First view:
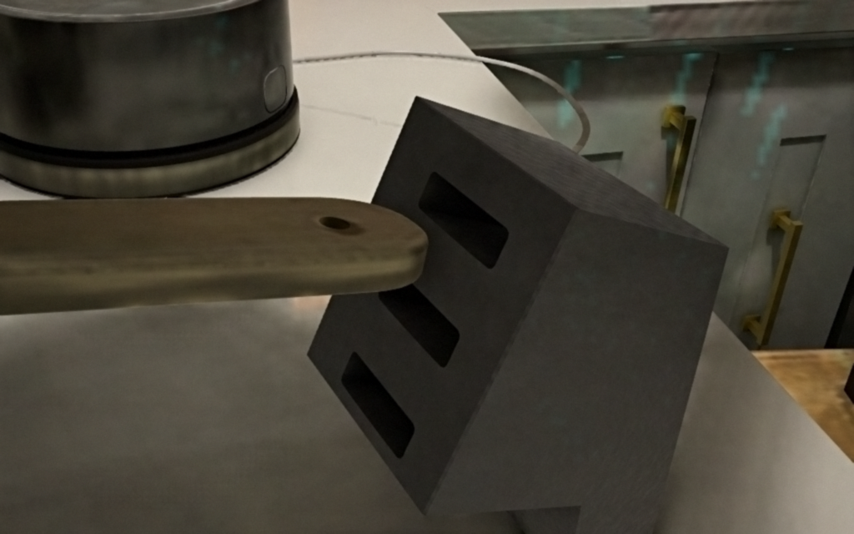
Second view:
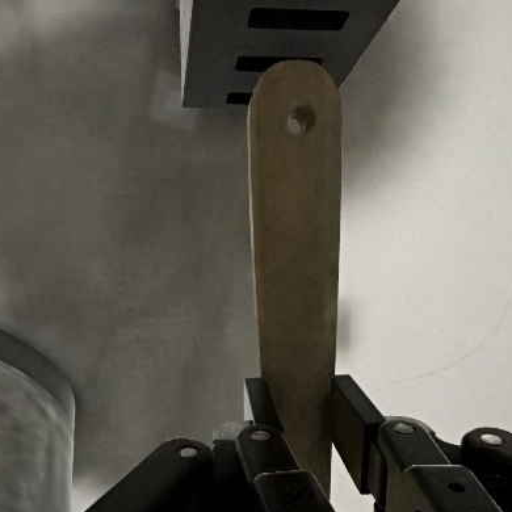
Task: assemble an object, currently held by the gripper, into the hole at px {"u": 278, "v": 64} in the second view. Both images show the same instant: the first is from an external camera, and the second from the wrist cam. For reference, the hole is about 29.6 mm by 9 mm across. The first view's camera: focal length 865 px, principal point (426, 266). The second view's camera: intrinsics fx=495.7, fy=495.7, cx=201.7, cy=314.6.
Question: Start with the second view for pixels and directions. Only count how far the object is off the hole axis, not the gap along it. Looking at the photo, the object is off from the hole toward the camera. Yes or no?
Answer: Yes

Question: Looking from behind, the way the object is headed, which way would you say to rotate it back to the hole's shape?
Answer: Clockwise.

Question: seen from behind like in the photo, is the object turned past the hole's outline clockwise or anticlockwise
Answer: anticlockwise

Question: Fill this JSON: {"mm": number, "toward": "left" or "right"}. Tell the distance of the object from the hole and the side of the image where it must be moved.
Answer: {"mm": 5, "toward": "left"}

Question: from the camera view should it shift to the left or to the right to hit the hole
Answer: to the left

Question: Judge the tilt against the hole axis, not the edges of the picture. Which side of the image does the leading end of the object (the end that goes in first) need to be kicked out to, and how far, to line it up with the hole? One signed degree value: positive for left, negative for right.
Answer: 1.9°

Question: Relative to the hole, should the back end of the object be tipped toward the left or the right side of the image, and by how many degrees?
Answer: Toward the right side, 1.9 degrees

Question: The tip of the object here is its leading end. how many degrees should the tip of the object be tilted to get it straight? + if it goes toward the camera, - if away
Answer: -11.2°

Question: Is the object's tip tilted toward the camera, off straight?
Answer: Yes.
